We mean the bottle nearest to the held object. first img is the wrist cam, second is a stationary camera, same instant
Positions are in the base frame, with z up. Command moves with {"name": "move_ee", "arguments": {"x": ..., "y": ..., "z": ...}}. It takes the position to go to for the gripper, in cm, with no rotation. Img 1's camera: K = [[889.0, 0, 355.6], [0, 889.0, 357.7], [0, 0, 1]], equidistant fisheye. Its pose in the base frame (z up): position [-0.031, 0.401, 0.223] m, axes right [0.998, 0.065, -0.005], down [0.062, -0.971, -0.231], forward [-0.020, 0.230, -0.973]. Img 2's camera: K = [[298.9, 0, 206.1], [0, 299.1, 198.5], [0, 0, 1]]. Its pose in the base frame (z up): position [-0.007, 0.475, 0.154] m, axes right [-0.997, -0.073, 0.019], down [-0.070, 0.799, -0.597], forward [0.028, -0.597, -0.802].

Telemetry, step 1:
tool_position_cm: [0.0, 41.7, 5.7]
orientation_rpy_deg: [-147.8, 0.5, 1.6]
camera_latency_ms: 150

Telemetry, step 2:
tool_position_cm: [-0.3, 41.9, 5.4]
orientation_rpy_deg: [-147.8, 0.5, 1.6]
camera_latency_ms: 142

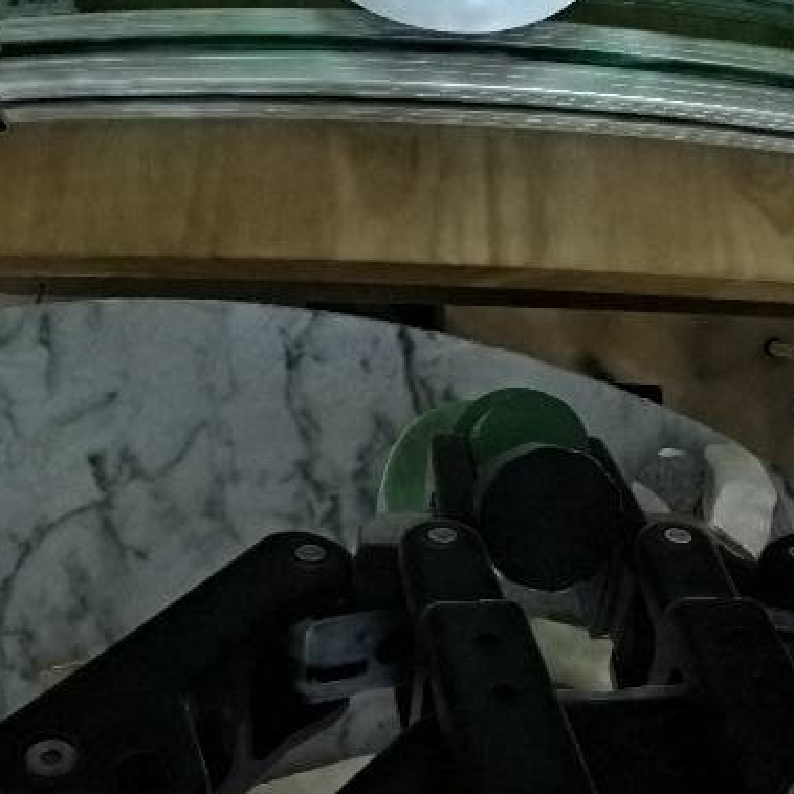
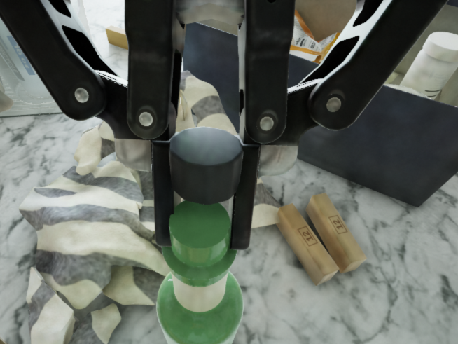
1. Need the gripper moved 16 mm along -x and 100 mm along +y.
{"name": "move_ee", "arguments": {"x": -1.9, "y": 51.9, "z": 5.4}}

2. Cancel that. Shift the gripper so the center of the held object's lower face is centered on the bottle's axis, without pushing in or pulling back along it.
{"name": "move_ee", "arguments": {"x": -0.2, "y": 43.0, "z": 5.4}}

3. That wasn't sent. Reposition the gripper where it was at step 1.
{"name": "move_ee", "arguments": {"x": 0.0, "y": 41.7, "z": 5.7}}
